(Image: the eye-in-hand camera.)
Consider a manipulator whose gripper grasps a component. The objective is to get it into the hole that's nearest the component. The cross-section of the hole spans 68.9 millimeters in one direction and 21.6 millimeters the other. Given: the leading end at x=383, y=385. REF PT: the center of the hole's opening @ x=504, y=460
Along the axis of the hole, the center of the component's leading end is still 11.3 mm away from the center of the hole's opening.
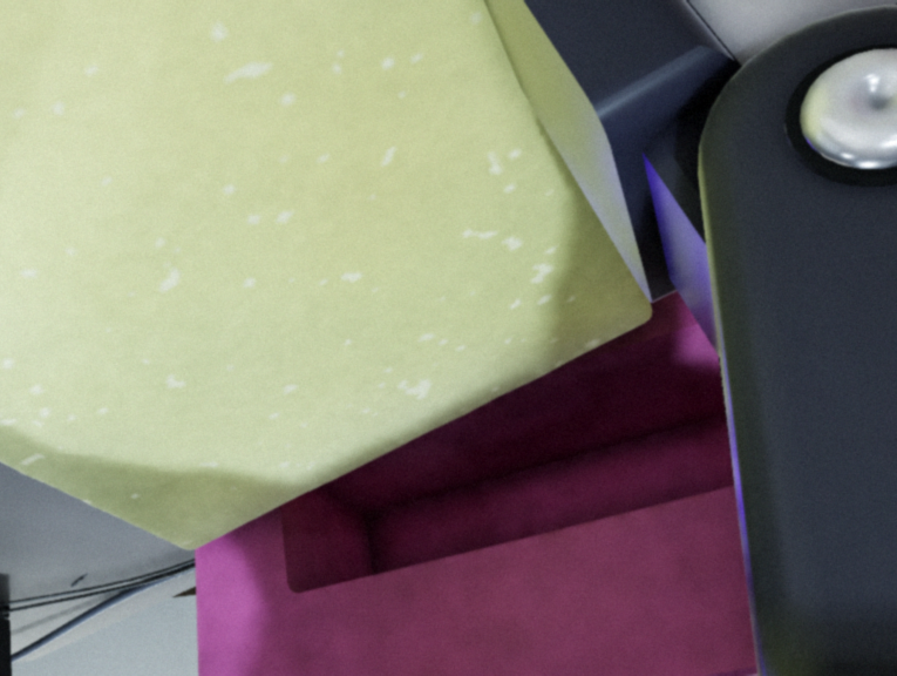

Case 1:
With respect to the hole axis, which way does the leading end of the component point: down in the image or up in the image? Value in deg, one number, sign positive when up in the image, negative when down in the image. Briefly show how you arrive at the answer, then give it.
Leading end at x=383, y=385
50 mm back along its center line: x=167, y=157
If it were straight, that would be at x=161, y=169
The difference has a component of 10.2 px up in the image
At about 8.64 px/mm, that's 10.2 / 8.64 = 1.2 mm
Its tail end leans asin(1.2 / 50) = 1° that way, so its leading end points down in the image
=> -1
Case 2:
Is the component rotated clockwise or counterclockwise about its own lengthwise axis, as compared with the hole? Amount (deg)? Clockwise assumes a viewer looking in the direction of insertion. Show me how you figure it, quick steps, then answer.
Across its leading end, its midline runs from x=178, y=492 to x=618, y=262
Matched to the hole, that would run from x=174, y=453 to x=639, y=302
So it's rolled about 11° counterclockwise
=> counterclockwise, 11°
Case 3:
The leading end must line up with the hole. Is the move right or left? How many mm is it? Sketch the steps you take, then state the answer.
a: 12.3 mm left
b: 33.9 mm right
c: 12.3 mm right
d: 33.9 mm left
Leading end at x=383, y=385, hole at x=504, y=460
Gap along the axis ≈ 11.3 mm
Pushed straight in, it lands at x=415, y=415
Its miss has a component of 85.4 px left
Scale that way ≈ 6.96 px/mm
Offset = 85.4 / 6.96 = 12.3 mm
=> c
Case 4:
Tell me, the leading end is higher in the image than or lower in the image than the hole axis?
higher
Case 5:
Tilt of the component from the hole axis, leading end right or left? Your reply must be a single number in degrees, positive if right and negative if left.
-1
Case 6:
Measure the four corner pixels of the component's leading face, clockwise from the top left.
x=167, y=434, x=582, y=207, x=659, y=322, x=190, y=557
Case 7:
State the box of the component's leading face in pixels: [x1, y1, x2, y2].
[167, 207, 659, 557]
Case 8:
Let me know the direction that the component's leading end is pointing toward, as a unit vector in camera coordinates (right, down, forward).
[0.46, 0.45, 0.77]
